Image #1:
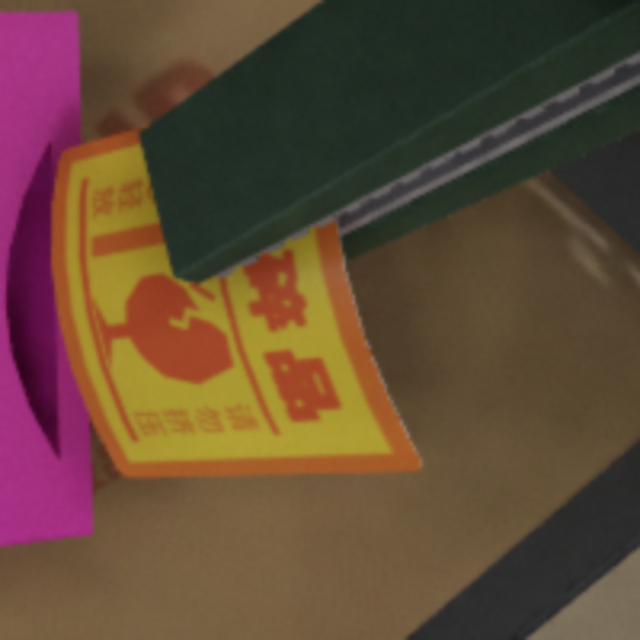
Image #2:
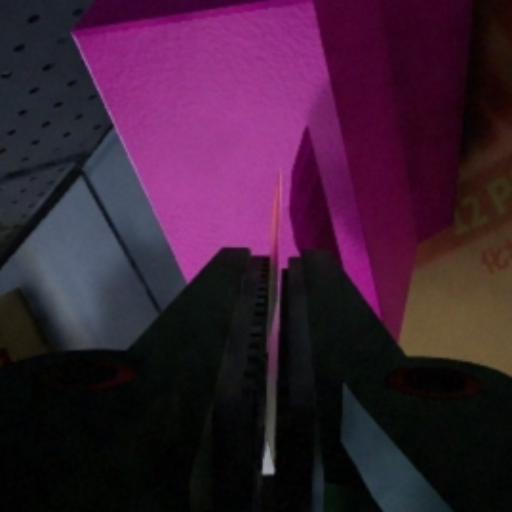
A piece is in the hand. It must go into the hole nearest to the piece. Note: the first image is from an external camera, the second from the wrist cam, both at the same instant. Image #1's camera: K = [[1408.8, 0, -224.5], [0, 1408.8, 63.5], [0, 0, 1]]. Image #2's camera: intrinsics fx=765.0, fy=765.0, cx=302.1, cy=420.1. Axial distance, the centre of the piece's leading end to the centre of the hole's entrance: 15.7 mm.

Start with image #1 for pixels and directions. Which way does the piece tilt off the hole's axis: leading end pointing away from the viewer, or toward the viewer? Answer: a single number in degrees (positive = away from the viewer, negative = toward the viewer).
-12
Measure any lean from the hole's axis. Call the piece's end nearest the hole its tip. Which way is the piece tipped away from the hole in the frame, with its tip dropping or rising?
dropping
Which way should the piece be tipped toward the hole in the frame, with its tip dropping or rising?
rising
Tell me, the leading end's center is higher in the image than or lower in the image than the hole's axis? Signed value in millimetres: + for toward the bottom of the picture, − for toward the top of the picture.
-0.1
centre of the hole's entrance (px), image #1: x=30, y=301
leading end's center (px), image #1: x=74, y=312
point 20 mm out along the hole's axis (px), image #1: x=91, y=318
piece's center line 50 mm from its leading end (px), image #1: x=348, y=270
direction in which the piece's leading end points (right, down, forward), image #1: [-0.54, 0.25, 0.80]
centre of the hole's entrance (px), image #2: x=315, y=241
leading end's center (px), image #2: x=297, y=292
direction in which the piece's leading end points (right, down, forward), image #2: [-0.01, -0.61, 0.79]
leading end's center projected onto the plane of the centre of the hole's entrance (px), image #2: x=313, y=241
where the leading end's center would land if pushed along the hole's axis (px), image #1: x=28, y=300
